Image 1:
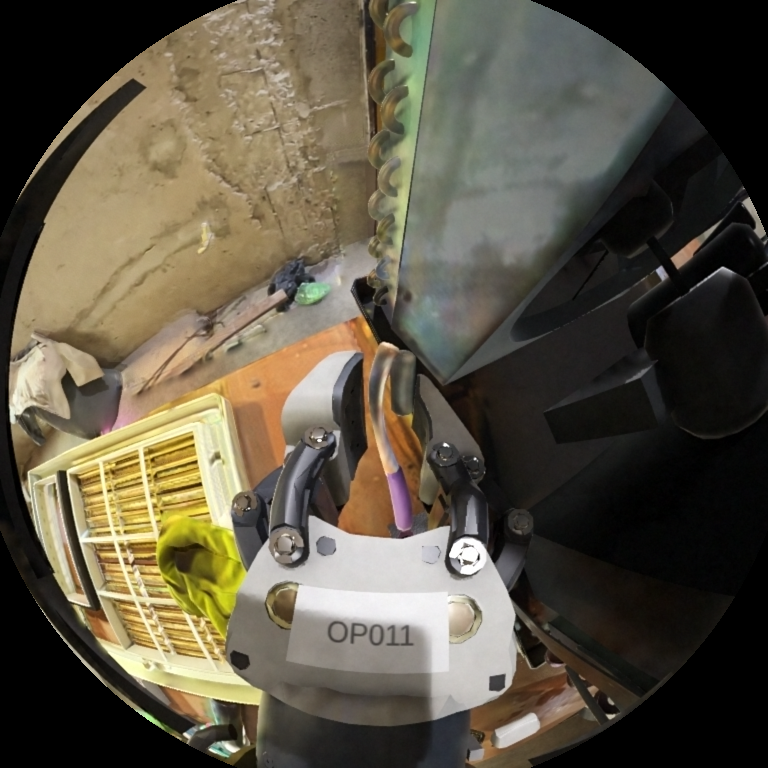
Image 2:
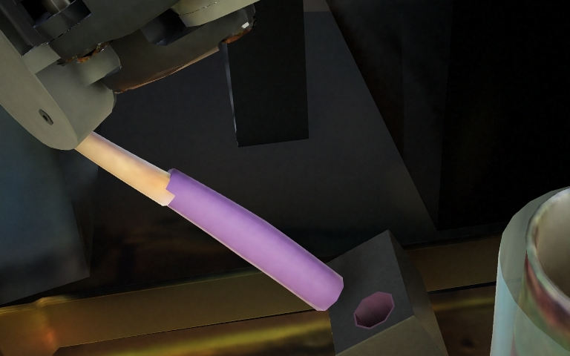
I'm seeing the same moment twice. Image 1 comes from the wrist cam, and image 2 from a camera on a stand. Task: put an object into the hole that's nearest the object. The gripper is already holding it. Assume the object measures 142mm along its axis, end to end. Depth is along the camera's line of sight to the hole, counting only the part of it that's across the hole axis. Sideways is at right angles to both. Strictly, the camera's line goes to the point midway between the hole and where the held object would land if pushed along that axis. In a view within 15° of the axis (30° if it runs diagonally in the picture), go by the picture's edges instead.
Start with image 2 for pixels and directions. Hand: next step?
Tilt the object's tail end 12.6° right and 8.8° towards the camera, pivoting on its leading end. Shift the object 7.4 mm right and 4.6 mm towards the camera. Then guide it straight in.
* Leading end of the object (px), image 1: (404, 524)
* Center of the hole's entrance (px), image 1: (406, 538)
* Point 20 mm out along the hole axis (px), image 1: (405, 532)
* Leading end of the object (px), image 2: (330, 294)
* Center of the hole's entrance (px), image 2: (373, 309)
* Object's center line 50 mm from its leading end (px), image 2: (204, 201)
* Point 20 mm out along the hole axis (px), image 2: (340, 269)
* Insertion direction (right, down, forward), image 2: [0.55, 0.70, 0.46]
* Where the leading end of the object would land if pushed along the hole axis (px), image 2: (349, 317)
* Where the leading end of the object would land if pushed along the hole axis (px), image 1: (405, 528)
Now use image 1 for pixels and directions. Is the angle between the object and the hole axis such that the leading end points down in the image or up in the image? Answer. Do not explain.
Down
